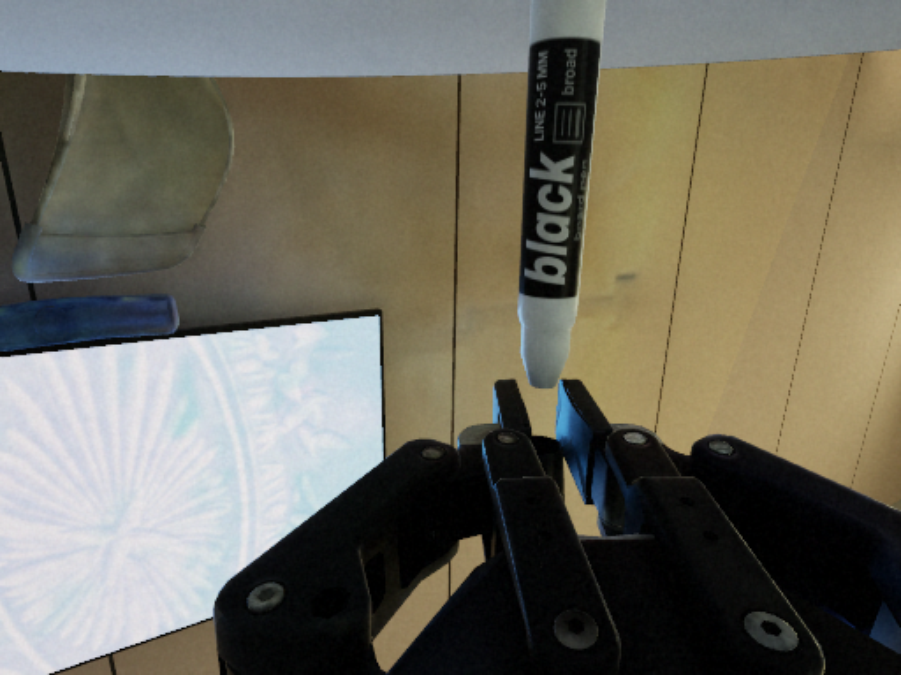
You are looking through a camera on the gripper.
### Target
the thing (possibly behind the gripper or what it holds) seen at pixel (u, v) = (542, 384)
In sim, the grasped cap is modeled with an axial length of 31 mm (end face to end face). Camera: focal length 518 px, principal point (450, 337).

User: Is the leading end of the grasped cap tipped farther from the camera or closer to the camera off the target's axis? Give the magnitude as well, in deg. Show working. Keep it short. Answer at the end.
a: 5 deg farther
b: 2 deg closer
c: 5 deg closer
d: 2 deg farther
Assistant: Leading end at (538, 444)
10 mm back along its center line: (536, 473)
If it were straight, that would be at (536, 472)
The difference has a component of 1.5 px closer to the camera
At about 1.66 px/mm, that's 1.5 / 1.66 = 0.9 mm
Its rear end leans asin(0.9 / 10) = 5° that way, so its leading end points farther from the camera
=> a
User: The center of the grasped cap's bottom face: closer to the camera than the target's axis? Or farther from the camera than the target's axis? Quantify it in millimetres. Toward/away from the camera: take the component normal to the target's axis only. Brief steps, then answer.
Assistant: Leading end at (538, 444), target at (542, 384)
Gap along the axis ≈ 19.1 mm
Pushed straight on, it lands at (542, 387)
Its miss has a component of 3.0 px closer to the camera
Scale that way ≈ 1.2 px/mm
Offset = 3.0 / 1.2 = 2.5 mm
=> Closer, 2.5 mm
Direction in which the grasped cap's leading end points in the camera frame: [0.02, -0.98, -0.19]
